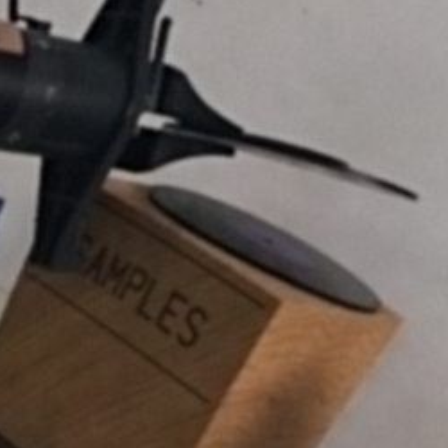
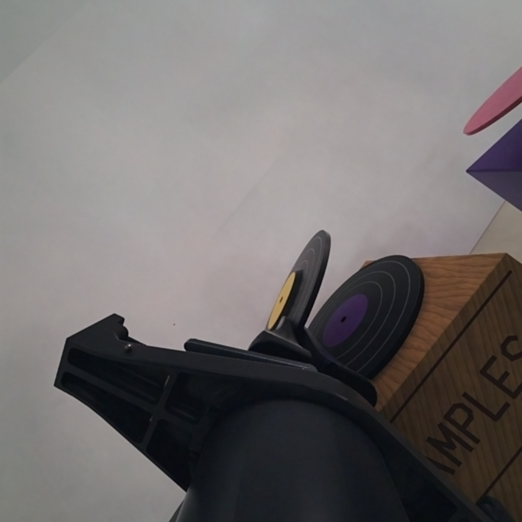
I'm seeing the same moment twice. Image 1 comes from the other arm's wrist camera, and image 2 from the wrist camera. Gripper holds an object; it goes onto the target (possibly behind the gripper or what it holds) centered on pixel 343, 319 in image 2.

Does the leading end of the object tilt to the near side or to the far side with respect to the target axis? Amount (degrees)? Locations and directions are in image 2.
Far side, 1 deg
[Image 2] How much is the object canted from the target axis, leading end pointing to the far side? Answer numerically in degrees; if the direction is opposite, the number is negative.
1
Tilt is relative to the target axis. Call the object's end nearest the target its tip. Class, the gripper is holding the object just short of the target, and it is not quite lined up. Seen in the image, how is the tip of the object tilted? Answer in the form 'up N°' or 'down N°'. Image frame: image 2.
up 13°
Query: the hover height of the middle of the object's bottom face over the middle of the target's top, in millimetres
46 mm
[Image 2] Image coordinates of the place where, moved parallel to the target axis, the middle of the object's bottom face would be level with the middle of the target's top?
(328, 334)
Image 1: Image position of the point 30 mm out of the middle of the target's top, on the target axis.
(297, 198)
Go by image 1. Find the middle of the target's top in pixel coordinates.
(269, 241)
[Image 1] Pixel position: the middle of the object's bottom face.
(290, 161)
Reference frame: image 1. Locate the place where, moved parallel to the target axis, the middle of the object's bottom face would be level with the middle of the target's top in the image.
(248, 226)
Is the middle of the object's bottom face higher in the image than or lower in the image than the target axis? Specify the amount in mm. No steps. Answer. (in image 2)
Lower, 19 mm
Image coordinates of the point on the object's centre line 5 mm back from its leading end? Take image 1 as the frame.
(293, 153)
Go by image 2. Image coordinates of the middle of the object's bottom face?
(289, 303)
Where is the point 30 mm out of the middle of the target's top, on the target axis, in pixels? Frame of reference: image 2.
(317, 298)
